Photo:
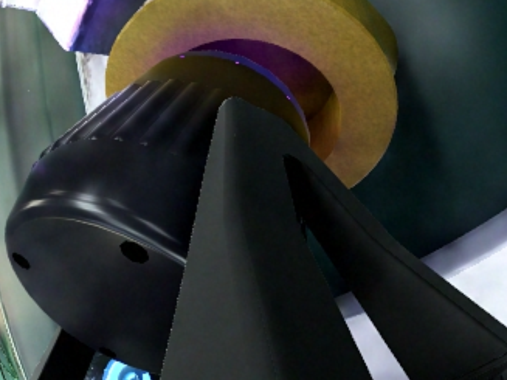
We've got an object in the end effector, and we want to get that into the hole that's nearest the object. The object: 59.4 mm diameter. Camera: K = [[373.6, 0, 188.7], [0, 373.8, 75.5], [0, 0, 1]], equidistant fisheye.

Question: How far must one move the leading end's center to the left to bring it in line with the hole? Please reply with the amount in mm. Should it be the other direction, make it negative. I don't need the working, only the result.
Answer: -8.0

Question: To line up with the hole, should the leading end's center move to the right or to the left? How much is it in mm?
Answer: 8.0 mm right

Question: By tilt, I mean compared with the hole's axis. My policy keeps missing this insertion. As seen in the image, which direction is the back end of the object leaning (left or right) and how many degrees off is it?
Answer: Left, 5.3 degrees

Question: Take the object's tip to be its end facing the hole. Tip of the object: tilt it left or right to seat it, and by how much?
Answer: Left by 5.3°

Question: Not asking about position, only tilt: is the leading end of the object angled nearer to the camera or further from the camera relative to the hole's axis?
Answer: Further

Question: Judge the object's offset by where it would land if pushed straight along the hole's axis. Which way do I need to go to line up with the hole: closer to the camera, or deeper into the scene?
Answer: Closer to the camera.

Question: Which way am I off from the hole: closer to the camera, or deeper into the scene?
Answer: Deeper into the scene.

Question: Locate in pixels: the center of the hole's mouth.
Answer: (244, 124)

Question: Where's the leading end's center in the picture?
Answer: (214, 139)

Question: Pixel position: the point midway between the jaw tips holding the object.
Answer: (174, 195)

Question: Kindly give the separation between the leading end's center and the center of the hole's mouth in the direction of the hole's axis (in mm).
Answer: 7.7

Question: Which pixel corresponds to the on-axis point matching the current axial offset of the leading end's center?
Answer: (241, 141)

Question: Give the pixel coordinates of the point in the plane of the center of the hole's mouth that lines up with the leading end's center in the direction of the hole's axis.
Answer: (219, 123)
